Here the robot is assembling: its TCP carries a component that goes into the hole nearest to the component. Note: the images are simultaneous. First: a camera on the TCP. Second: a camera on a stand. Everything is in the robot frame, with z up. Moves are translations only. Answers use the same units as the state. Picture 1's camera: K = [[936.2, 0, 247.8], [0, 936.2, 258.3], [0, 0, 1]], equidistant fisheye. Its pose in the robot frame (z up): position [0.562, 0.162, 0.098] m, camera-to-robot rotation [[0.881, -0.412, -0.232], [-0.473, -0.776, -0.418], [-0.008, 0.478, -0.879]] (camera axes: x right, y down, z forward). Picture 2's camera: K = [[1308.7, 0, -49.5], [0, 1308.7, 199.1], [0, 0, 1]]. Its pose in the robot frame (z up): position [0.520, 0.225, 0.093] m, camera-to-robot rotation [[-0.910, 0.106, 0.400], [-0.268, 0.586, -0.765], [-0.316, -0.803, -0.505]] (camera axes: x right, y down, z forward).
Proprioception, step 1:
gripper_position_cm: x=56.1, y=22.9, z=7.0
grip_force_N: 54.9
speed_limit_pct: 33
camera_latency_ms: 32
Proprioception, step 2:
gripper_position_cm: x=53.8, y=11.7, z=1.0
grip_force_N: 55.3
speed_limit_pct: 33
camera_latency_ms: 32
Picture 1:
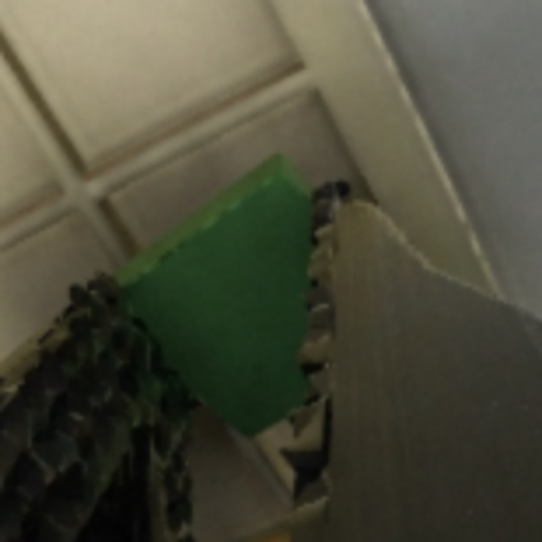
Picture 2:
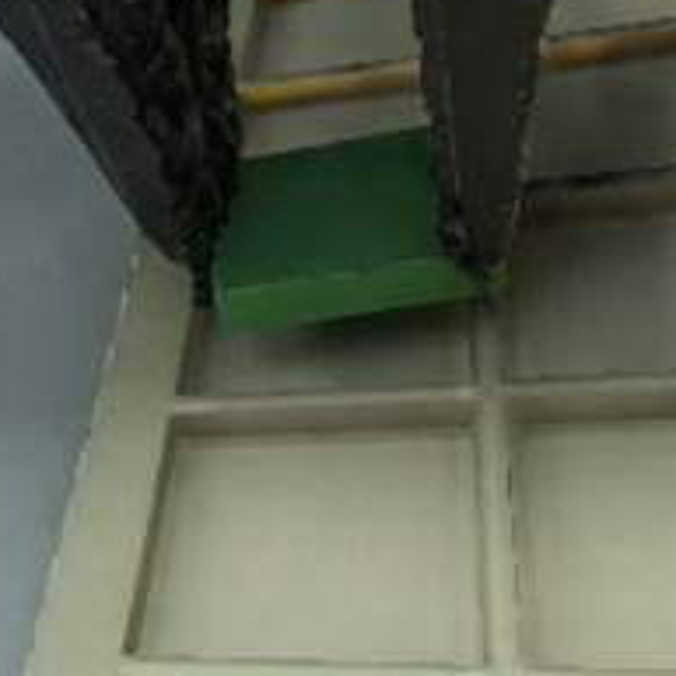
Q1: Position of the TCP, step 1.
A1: x=56.1, y=22.9, z=7.0
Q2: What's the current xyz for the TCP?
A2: x=53.8, y=11.7, z=1.0
